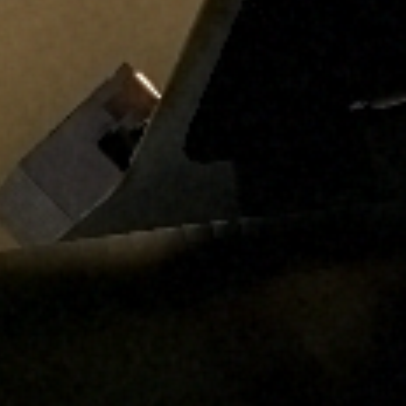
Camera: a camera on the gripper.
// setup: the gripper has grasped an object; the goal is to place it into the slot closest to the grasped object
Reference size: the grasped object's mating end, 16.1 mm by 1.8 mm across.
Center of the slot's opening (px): [151, 177]
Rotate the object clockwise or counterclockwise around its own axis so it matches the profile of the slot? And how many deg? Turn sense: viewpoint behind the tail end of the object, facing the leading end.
0.6° clockwise
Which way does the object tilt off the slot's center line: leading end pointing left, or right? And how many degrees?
Hard to tell from this view: probably between 21.0° left and 14.0° right. A closer look or another angle would help.
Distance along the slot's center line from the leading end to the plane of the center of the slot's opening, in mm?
Unclear when looking along the axis: probably 0 to 18 mm. A look from the side would help.
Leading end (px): [138, 140]
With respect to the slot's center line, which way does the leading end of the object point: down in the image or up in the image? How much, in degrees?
Hard to tell from this view: probably between 18.0° up and 17.0° down. A closer look or another angle would help.
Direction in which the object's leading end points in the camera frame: [-0.12, 0.18, 0.98]
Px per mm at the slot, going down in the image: 6.5
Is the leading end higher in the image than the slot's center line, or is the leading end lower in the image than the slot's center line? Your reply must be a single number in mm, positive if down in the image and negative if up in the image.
-5
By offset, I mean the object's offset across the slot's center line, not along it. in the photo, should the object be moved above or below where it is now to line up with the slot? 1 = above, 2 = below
2
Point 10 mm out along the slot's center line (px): [163, 168]
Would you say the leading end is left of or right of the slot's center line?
Left
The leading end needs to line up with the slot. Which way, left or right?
Right
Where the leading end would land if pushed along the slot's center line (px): [136, 142]
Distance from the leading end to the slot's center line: 6 mm
